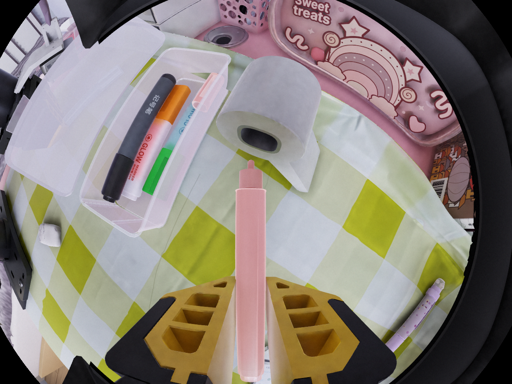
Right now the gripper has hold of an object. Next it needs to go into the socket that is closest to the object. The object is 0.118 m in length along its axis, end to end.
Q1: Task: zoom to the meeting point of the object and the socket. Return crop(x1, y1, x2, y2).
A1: crop(120, 80, 340, 300)
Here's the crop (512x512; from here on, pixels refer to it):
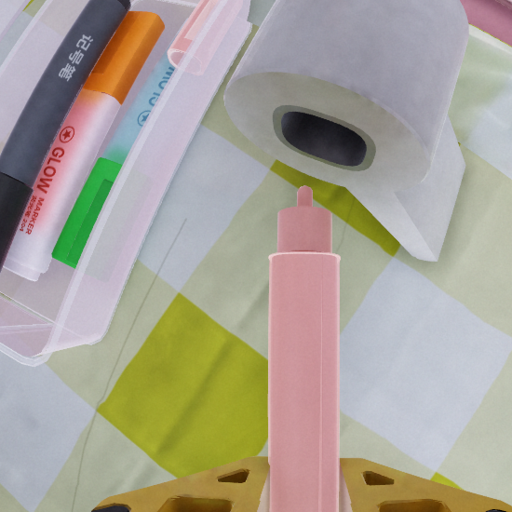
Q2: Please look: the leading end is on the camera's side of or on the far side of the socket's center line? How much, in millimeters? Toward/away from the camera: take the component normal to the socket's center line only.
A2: Far side, 0.9 mm
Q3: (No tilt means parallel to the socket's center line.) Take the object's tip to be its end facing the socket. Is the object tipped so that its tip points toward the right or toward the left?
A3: Its tip points toward the left.
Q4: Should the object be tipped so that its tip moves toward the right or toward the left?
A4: Its tip should move toward the right.
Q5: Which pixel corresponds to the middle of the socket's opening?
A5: (322, 140)
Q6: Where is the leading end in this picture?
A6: (305, 186)
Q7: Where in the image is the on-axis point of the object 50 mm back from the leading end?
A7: (303, 427)
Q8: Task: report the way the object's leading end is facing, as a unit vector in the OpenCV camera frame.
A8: [0.00, -0.98, 0.20]
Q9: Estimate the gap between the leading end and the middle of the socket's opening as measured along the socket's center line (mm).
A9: 11.2 mm
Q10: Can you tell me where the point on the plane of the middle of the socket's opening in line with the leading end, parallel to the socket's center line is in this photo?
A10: (323, 142)
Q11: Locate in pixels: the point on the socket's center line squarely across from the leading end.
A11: (304, 184)
